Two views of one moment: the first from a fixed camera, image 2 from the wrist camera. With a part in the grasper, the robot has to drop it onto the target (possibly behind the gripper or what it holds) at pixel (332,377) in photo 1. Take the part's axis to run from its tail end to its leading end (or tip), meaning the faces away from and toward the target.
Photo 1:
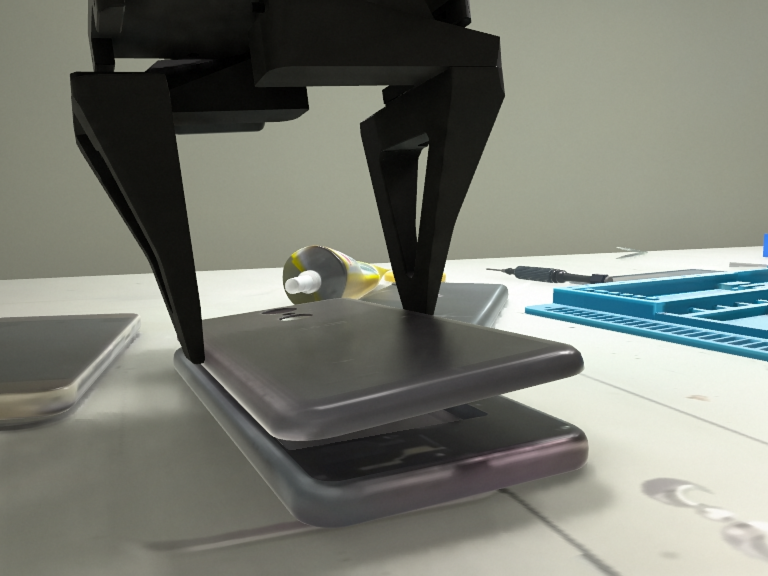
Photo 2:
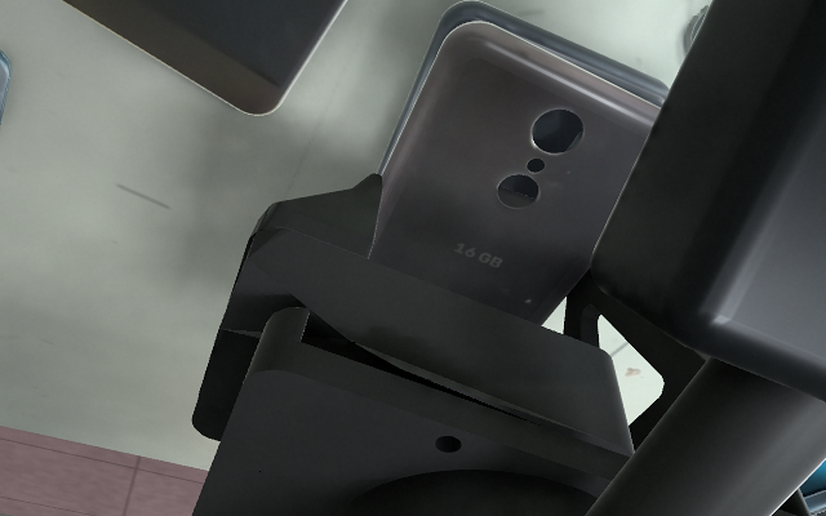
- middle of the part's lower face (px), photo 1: (331, 348)
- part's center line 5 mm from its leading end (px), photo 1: (329, 331)
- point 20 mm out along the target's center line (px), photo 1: (331, 311)
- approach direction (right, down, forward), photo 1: [0.01, 0.99, 0.12]
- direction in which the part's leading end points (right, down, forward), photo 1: [0.10, 0.99, 0.12]
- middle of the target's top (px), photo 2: (463, 243)
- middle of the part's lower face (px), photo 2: (461, 263)
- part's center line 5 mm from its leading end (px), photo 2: (461, 273)
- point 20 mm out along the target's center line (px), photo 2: (464, 286)
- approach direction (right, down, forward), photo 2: [0.04, -0.69, 0.72]
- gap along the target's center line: 9 mm
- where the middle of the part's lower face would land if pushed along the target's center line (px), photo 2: (461, 244)
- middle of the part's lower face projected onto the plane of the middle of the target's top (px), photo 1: (332, 378)
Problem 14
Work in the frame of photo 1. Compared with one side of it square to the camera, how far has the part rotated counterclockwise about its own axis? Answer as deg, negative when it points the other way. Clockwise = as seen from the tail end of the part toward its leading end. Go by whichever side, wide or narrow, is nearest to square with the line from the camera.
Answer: 19
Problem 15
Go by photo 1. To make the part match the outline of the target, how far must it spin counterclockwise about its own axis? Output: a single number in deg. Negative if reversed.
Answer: 2
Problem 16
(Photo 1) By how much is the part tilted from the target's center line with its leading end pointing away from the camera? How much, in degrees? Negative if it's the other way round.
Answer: 0
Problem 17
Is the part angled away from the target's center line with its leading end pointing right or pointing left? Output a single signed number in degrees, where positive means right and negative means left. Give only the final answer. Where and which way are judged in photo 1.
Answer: 5
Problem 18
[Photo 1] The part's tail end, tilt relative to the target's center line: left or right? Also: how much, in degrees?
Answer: left, 5 deg
